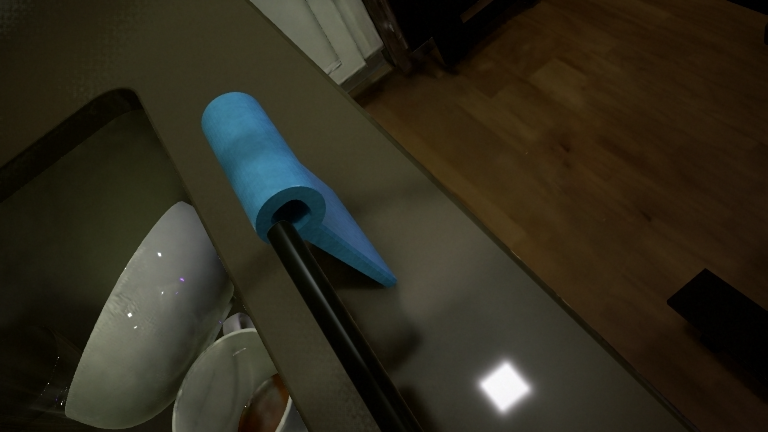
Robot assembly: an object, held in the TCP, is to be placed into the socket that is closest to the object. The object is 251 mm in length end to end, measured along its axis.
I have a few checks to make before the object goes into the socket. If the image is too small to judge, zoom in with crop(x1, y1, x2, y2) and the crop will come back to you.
crop(190, 130, 340, 280)
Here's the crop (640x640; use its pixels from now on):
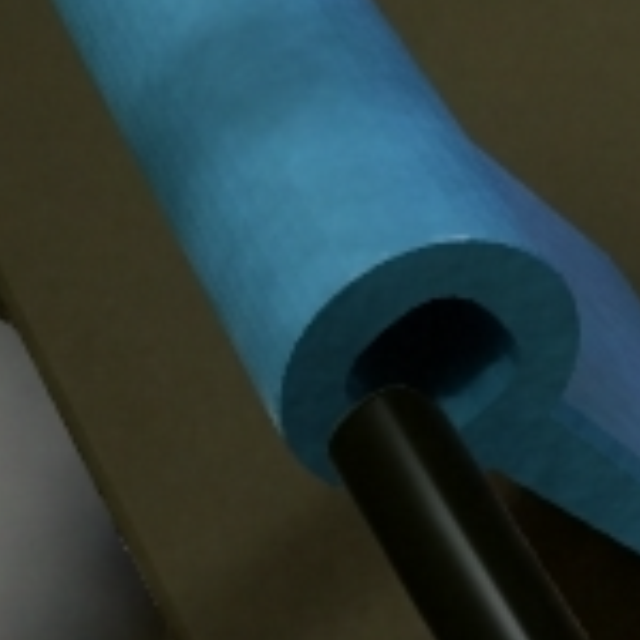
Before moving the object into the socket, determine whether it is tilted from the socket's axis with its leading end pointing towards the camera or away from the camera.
towards
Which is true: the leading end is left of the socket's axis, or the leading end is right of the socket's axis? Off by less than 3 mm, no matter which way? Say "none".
left
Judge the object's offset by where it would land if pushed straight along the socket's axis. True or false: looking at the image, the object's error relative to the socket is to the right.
False
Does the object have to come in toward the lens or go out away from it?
out
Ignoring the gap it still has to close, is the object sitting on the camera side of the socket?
Yes
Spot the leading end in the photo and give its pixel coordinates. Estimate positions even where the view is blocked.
(379, 423)
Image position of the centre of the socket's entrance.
(433, 372)
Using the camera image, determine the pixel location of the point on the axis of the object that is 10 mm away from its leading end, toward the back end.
(441, 524)
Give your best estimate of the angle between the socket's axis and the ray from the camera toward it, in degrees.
43.2°
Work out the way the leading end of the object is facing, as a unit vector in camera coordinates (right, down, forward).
[-0.50, -0.64, 0.59]
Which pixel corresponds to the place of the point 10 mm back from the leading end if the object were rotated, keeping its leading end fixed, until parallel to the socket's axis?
(432, 517)
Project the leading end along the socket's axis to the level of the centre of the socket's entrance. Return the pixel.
(336, 347)
